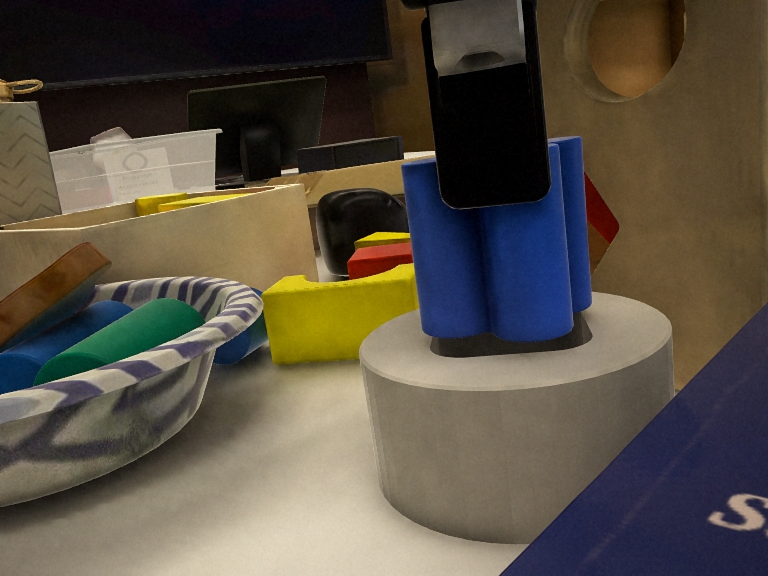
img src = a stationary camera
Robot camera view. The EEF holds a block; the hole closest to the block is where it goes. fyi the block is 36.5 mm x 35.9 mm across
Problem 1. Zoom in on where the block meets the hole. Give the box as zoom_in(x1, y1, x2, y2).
zoom_in(400, 140, 750, 490)
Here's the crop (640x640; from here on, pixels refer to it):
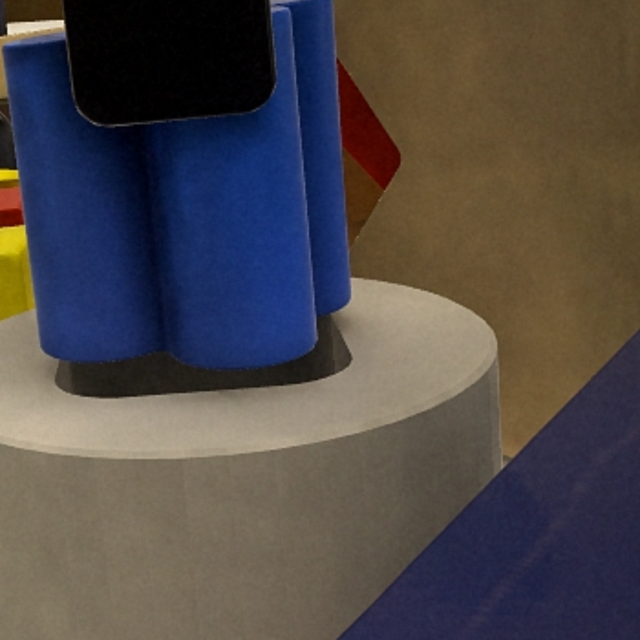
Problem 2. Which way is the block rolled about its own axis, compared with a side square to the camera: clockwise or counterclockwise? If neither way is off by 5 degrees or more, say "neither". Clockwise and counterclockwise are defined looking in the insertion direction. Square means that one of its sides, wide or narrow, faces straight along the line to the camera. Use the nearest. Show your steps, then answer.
Across its lower end, its midline runs from [75, 317] to [334, 325]
Square to the camera, that would run from [61, 333] to [338, 308]
So it's rolled about 22° clockwise
Final answer: Clockwise
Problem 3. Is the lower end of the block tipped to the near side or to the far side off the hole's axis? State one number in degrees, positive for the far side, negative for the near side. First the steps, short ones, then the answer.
If it were straight, the block would be seen about 73° from end-on
It's seen about 72° from end-on
Its tail end leans 73 - 72 = 1° to the near side, so its lower end points to the far side
Final answer: 1
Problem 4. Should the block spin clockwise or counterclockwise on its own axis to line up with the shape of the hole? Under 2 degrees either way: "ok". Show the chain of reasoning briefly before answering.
Across its lower end, its midline runs from [75, 317] to [334, 325]
Matched to the hole, that would run from [62, 333] to [338, 309]
So it's rolled about 22° clockwise
Final answer: Counterclockwise
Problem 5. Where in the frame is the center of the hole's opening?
[197, 345]
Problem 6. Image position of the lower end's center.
[197, 321]
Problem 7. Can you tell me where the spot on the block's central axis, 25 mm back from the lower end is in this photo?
[178, 136]
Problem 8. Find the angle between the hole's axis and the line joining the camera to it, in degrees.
72 degrees
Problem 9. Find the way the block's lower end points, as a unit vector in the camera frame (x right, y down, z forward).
[0.14, 0.96, 0.24]
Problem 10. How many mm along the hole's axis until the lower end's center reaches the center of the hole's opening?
3.3 mm
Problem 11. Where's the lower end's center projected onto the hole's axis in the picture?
[195, 322]
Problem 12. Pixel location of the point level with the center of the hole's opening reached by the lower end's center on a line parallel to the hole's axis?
[200, 344]
